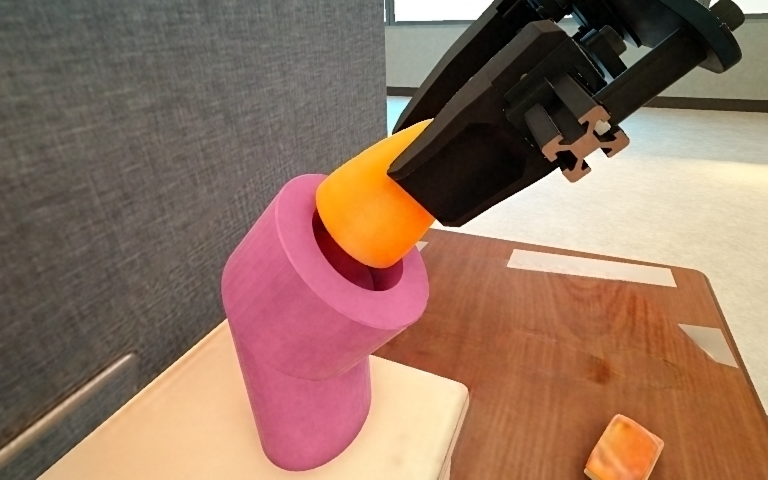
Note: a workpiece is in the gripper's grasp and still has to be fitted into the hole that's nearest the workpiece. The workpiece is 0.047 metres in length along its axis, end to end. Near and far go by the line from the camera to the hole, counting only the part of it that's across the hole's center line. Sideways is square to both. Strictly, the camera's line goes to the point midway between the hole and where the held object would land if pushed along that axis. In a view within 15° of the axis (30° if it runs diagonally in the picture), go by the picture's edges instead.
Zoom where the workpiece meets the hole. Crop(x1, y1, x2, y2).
crop(230, 150, 430, 350)
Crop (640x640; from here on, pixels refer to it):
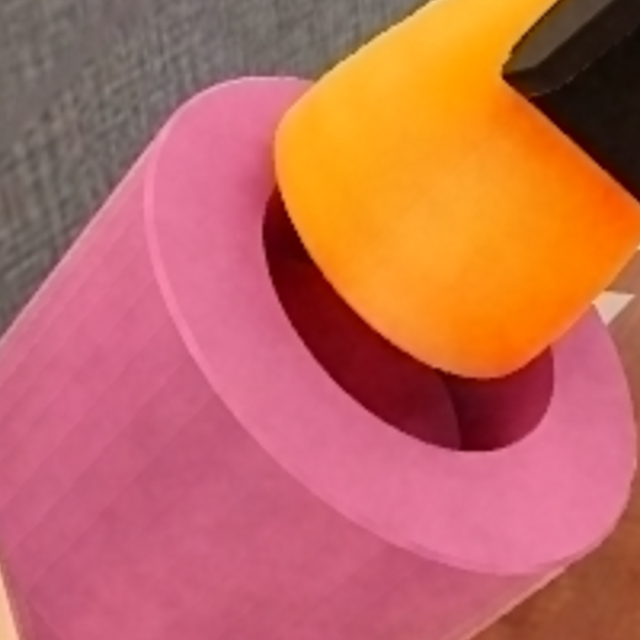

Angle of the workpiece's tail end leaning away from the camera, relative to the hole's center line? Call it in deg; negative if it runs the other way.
4

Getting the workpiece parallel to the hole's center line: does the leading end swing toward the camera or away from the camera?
away

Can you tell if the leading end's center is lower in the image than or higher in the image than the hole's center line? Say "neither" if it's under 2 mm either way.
higher

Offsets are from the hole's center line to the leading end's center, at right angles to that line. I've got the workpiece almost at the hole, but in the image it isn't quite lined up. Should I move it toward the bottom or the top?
bottom

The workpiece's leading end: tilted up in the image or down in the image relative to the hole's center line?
up

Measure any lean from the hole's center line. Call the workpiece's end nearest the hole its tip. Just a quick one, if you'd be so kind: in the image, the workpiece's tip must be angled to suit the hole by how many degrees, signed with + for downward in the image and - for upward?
+3°
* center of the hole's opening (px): (418, 301)
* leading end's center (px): (410, 240)
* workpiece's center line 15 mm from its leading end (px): (508, 152)
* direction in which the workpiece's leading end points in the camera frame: [-0.68, 0.57, 0.46]
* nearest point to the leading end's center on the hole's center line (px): (438, 281)
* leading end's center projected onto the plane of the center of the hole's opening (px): (391, 260)
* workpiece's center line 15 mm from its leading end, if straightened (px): (499, 149)
